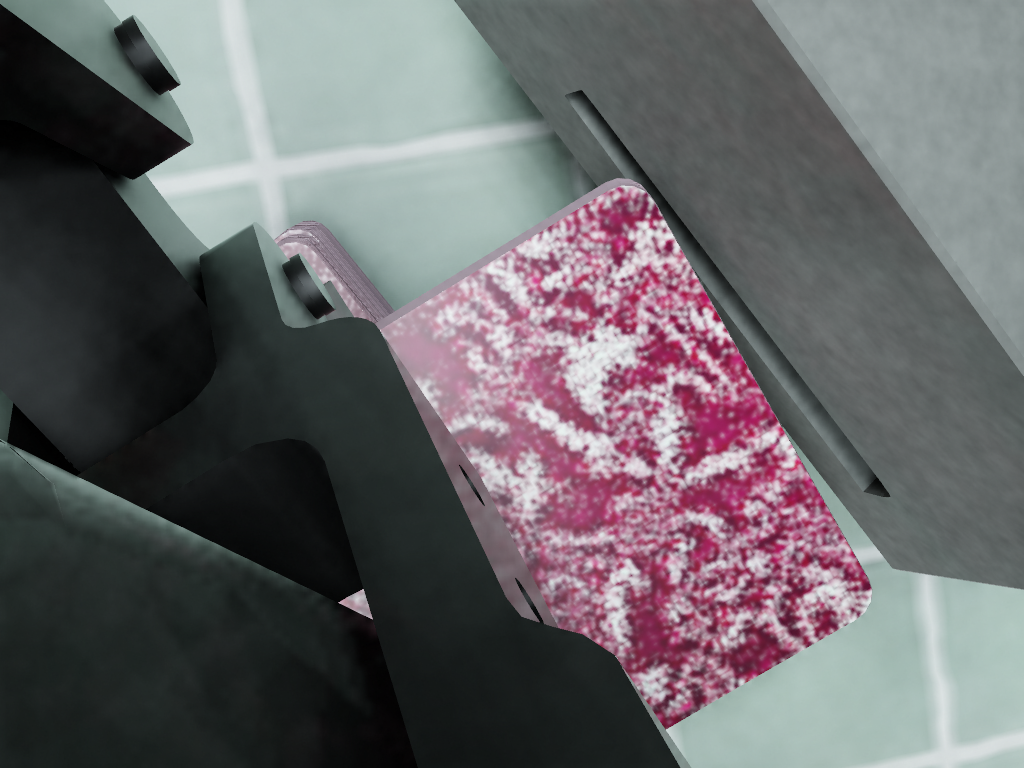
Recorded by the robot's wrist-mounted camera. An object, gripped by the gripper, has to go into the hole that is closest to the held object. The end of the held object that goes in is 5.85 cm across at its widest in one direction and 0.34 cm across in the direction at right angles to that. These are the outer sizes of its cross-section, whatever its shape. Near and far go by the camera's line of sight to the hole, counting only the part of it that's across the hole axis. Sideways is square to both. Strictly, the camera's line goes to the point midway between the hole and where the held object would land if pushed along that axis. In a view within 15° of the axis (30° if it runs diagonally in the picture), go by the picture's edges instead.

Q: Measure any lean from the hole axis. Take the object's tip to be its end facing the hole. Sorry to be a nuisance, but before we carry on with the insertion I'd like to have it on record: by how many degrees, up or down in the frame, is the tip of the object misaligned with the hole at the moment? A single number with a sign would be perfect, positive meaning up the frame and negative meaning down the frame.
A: -12°

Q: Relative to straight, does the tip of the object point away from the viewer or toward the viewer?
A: toward

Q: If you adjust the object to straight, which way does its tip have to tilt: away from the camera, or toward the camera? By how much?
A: Away from the camera, 14 degrees

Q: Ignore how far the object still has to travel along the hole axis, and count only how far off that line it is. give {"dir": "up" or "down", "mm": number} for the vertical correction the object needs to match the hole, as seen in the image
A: {"dir": "up", "mm": 9.9}
